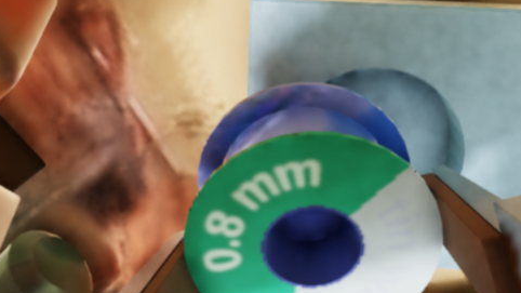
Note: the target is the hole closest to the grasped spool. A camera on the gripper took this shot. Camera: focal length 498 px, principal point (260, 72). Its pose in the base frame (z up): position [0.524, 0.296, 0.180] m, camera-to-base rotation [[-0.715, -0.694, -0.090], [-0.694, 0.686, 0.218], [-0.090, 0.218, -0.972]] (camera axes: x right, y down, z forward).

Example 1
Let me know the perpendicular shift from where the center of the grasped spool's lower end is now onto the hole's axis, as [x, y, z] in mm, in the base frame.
[-20.4, -12.2, 0.0]
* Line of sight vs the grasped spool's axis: 34°
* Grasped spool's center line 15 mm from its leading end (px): (308, 213)
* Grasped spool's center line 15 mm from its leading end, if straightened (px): (303, 204)
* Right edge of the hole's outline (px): (464, 140)
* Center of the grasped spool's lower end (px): (303, 178)
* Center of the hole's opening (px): (373, 153)
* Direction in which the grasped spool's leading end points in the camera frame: [0.00, -0.37, 0.93]

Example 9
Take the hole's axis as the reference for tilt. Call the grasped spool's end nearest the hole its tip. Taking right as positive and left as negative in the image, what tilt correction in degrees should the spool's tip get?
3°

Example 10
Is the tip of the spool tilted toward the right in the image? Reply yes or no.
no

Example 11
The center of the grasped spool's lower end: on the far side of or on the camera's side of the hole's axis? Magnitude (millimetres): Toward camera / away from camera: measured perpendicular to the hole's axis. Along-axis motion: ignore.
10 mm to the camera's side

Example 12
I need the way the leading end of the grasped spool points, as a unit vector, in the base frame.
[0.17, -0.05, -0.98]

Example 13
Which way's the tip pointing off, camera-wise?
Toward the camera.

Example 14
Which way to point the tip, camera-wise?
Away from the camera.

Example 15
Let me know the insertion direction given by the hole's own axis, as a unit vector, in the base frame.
[0.00, 0.00, -1.00]
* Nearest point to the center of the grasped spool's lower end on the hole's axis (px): (389, 200)
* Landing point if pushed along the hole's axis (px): (304, 136)

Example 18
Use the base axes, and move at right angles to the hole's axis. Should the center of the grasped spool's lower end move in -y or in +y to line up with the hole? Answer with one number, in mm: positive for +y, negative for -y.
-12

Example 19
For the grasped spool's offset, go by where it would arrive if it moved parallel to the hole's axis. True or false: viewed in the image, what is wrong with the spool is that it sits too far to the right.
False

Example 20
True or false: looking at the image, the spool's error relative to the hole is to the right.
False
